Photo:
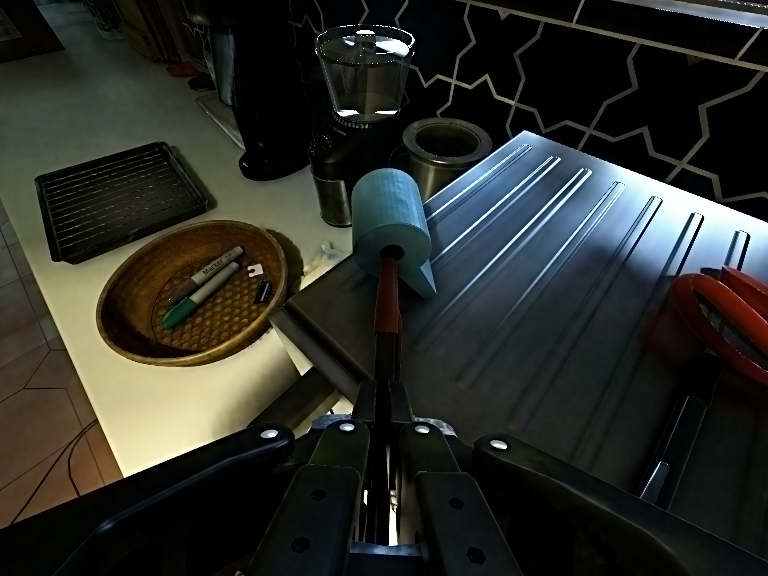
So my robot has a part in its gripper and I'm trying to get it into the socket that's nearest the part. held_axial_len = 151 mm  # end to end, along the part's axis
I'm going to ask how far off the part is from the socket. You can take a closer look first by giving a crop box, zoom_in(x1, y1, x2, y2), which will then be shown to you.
zoom_in(320, 230, 450, 360)
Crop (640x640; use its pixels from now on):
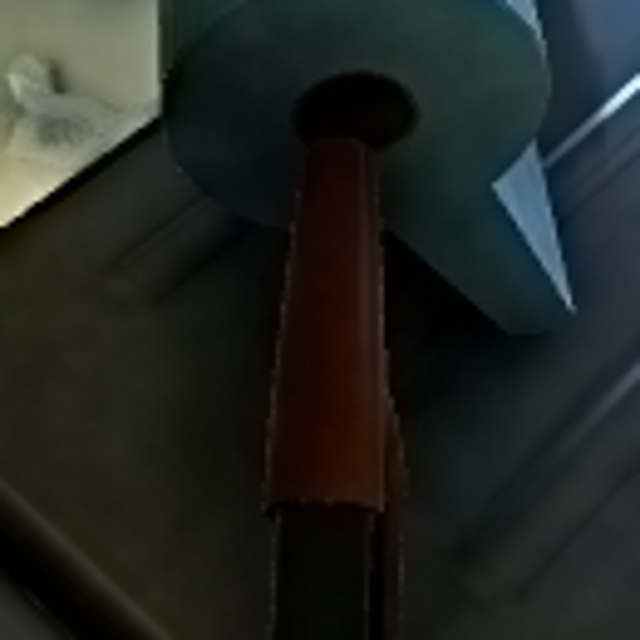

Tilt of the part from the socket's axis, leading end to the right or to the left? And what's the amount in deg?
8° right

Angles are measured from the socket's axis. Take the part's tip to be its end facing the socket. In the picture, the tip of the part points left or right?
right

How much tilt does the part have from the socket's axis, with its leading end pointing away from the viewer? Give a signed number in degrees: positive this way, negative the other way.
-13

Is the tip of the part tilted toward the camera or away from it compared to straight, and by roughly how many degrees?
Toward the camera, 13°

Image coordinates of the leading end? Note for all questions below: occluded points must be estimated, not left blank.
[339, 150]

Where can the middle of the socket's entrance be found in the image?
[356, 115]

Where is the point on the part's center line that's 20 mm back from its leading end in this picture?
[331, 338]

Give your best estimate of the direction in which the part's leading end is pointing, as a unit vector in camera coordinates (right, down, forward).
[0.05, -0.92, 0.38]

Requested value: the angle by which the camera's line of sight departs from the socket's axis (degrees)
47

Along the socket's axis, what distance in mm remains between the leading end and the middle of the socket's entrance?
2 mm

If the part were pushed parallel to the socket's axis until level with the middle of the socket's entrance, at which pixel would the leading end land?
[337, 132]
